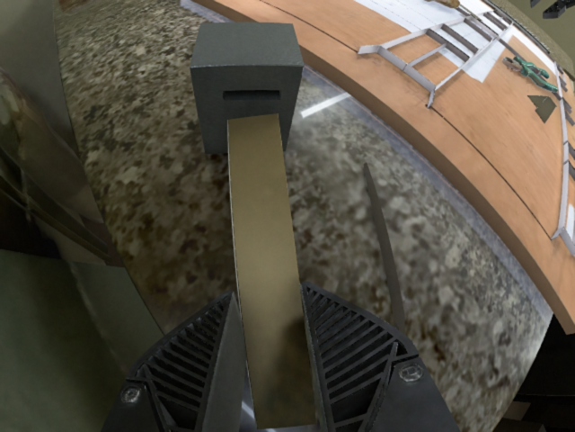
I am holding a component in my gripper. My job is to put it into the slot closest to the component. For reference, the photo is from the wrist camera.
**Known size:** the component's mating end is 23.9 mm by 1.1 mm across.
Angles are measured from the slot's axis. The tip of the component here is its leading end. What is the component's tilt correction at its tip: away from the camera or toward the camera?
The tip needs 7° away from the camera.
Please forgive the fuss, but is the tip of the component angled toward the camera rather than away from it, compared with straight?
Yes
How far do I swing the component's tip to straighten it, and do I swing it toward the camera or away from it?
7°, away from the camera
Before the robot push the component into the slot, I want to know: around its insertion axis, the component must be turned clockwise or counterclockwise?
Clockwise
